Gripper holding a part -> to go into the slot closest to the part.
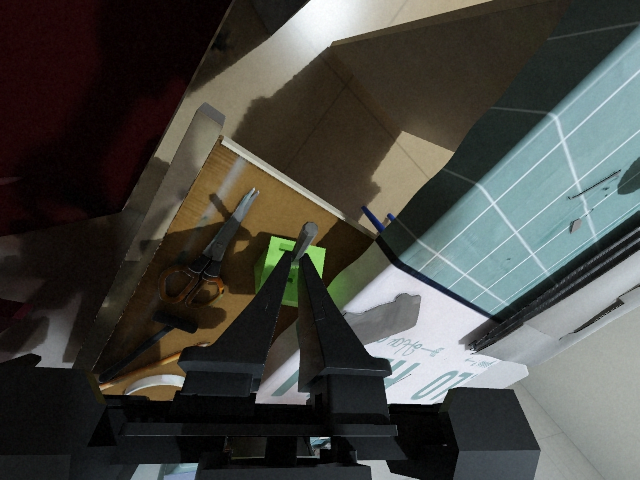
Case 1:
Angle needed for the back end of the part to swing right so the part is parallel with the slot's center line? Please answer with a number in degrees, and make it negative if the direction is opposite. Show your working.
Leading end at [290, 266]
50 mm back along its center line: [299, 250]
If it were straight, that would be at [303, 245]
The difference has a component of 4.6 px left
At about 1.71 px/mm, that's 4.6 / 1.71 = 2.7 mm
Its back end leans asin(2.7 / 50) = 3° that way, so its leading end points right
=> 3
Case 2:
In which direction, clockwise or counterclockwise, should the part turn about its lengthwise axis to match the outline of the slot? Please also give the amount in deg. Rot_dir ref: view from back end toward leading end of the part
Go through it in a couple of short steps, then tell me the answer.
Across its leading end, its midline runs from [280, 266] to [300, 267]
Matched to the slot, that would run from [280, 264] to [300, 268]
So it's rolled about 10° counterclockwise
=> Clockwise, 10°
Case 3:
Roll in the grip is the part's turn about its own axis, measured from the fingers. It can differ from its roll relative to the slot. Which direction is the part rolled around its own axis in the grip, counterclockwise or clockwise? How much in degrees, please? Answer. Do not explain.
Counterclockwise, 6°
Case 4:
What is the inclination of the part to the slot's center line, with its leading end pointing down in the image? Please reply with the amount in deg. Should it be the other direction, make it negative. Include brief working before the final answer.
Leading end at [290, 266]
50 mm back along its center line: [299, 250]
If it were straight, that would be at [303, 245]
The difference has a component of 5.7 px down in the image
At about 1.63 px/mm, that's 5.7 / 1.63 = 3.5 mm
Its back end leans asin(3.5 / 50) = 4° that way, so its leading end points up in the image
=> -4
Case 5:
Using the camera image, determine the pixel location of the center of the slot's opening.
[284, 277]
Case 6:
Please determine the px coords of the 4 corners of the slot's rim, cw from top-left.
[273, 270], [295, 275], [294, 283], [271, 278]
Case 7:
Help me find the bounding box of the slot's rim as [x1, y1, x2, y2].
[271, 270, 295, 283]
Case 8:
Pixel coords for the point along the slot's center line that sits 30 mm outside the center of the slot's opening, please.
[289, 268]
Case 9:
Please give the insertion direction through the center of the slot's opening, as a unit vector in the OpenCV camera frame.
[-0.27, 0.35, 0.90]
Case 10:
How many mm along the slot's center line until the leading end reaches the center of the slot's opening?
Can't tell exactly when looking along the axis: probably 18 to 41 mm. A look from the side would help.
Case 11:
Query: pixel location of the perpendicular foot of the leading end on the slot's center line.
[290, 267]
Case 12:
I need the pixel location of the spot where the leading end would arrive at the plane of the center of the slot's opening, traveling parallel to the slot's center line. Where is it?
[284, 276]
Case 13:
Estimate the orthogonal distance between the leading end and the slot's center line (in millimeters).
0.5 mm
